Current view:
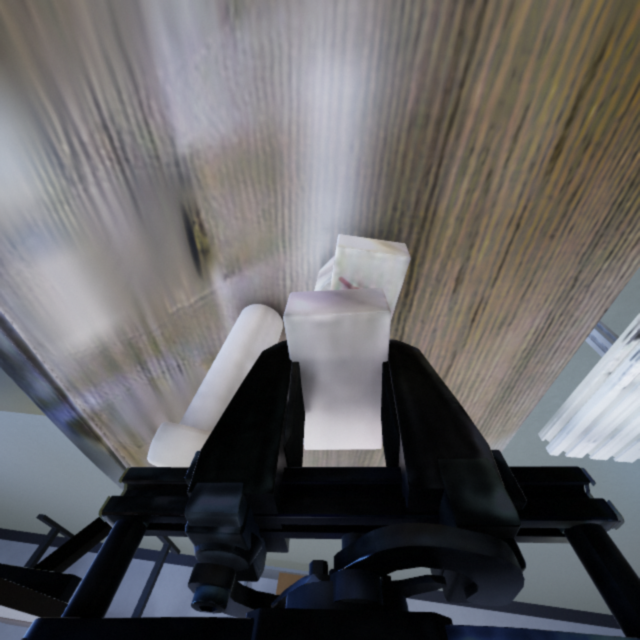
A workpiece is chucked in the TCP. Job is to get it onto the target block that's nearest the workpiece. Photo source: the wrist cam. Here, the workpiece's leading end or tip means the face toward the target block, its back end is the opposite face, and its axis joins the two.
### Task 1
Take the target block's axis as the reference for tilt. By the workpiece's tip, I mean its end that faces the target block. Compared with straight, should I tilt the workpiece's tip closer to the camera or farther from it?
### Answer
Closer to the camera.
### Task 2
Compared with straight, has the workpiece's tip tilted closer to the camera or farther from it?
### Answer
Farther from the camera.
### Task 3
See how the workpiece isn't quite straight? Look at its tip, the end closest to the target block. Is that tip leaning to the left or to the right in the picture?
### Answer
Left
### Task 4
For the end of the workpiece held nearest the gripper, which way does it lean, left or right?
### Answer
right
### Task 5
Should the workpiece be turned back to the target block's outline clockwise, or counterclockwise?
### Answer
clockwise
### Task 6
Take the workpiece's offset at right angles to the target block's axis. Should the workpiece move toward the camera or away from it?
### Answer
toward
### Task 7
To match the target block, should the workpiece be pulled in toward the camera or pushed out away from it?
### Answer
Pulled in
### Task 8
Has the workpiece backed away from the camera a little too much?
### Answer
Yes
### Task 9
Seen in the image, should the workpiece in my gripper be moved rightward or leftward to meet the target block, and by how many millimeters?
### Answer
Rightward, 7.5 mm
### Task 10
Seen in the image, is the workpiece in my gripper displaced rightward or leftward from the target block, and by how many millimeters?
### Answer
Leftward, 7.5 mm
